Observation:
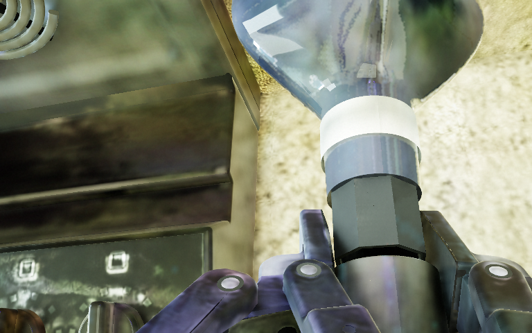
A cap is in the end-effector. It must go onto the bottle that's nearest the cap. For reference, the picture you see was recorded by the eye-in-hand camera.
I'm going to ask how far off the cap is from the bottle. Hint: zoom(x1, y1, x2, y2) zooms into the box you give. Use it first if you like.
zoom(290, 173, 450, 333)
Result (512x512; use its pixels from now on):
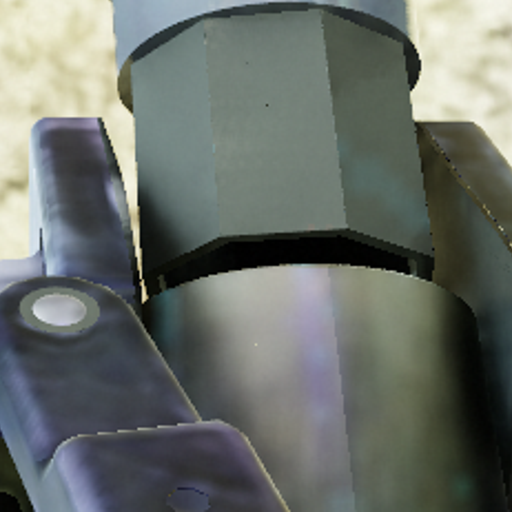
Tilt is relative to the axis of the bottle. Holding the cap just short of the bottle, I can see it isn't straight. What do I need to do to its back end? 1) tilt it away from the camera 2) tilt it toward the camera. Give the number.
1
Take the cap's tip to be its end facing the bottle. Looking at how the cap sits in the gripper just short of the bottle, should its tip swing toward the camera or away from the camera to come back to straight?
Its tip should swing 1.5° toward the camera.
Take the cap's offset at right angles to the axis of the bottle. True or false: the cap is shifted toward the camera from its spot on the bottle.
False
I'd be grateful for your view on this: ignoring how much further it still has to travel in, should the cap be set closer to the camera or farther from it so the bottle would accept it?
closer
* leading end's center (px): [290, 337]
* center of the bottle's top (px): [286, 289]
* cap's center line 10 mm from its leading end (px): [302, 447]
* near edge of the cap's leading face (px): [283, 263]
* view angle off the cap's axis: 68.3°
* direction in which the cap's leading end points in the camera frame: [0.03, -0.83, 0.56]
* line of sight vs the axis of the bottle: 68.2°
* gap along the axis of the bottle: 0.3 cm
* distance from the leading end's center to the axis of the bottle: 0.3 cm
